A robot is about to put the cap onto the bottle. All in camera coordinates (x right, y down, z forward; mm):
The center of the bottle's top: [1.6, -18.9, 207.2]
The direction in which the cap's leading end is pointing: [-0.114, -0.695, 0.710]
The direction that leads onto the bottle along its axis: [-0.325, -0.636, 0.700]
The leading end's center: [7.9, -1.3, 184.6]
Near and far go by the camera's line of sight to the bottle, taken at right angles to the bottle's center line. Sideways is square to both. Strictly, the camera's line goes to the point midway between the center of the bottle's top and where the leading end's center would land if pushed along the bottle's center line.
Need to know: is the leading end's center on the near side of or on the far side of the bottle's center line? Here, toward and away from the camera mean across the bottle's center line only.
Near side

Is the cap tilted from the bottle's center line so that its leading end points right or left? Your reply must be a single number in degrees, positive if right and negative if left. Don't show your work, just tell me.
12

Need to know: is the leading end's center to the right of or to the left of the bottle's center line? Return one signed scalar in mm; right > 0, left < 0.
-2.1
